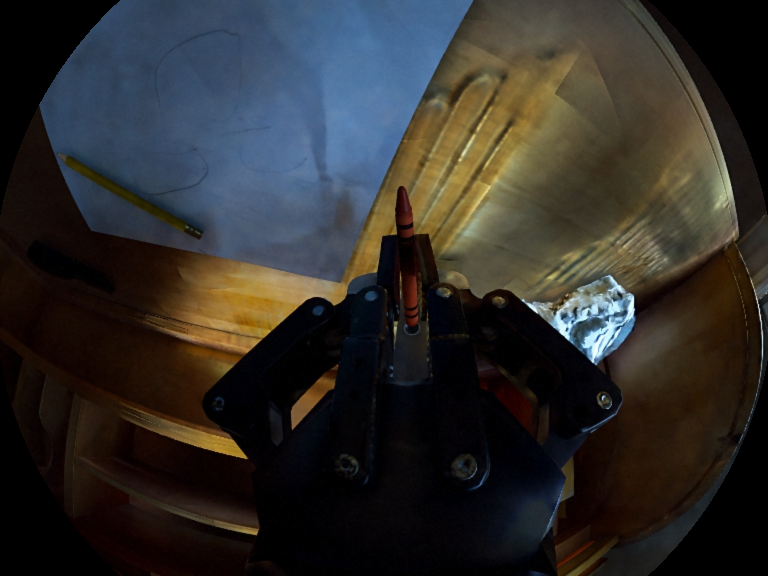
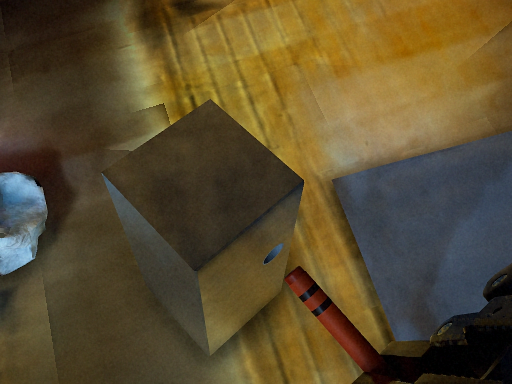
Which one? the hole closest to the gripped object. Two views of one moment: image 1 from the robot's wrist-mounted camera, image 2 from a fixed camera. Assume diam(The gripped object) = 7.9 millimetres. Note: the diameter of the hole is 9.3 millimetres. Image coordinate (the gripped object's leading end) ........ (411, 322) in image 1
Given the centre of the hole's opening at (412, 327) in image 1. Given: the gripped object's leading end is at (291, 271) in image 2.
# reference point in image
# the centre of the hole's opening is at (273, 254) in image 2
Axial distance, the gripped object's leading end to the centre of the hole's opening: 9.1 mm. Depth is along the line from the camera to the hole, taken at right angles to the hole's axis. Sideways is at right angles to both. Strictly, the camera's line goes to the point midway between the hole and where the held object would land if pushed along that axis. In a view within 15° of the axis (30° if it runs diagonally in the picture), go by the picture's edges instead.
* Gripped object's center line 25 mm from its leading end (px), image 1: (409, 292)
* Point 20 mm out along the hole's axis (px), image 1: (410, 313)
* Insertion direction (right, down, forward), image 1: [0.14, 0.53, 0.83]
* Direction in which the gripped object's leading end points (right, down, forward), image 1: [0.11, 0.74, 0.66]
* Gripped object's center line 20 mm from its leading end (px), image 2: (330, 316)
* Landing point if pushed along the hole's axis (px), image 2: (272, 254)
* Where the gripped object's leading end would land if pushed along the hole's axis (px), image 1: (412, 328)
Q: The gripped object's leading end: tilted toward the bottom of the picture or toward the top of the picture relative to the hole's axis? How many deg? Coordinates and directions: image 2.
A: 5° up
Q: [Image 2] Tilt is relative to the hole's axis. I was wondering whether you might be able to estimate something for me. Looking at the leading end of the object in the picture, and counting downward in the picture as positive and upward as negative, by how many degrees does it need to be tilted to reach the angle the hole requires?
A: +5°
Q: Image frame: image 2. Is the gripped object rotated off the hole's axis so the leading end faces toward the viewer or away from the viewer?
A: Toward
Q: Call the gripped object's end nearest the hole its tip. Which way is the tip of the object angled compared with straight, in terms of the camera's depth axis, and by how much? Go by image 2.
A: Toward the camera, 15°
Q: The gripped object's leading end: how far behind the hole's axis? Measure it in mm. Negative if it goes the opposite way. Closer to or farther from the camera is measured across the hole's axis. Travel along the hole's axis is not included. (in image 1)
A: 0
